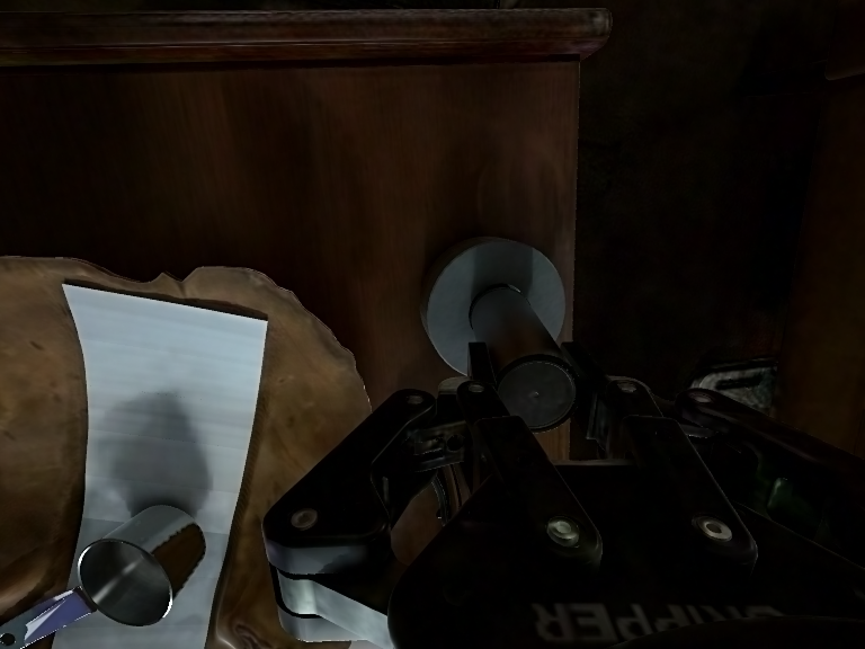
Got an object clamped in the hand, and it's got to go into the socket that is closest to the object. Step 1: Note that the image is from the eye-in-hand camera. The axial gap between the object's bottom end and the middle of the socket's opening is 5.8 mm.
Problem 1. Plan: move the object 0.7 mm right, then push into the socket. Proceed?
No. Tilt the object's rear end 10° right and 5° up in the image, pivoting on its leading end. Then make that move, and guide it straight in.
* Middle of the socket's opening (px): [498, 313]
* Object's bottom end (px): [500, 316]
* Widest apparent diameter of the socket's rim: 62 px
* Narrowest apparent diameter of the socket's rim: 56 px
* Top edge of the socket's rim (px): [499, 283]
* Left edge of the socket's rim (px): [468, 314]
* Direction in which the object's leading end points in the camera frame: [0.00, -0.37, 0.93]
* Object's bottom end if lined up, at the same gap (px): [502, 316]
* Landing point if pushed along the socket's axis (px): [497, 314]
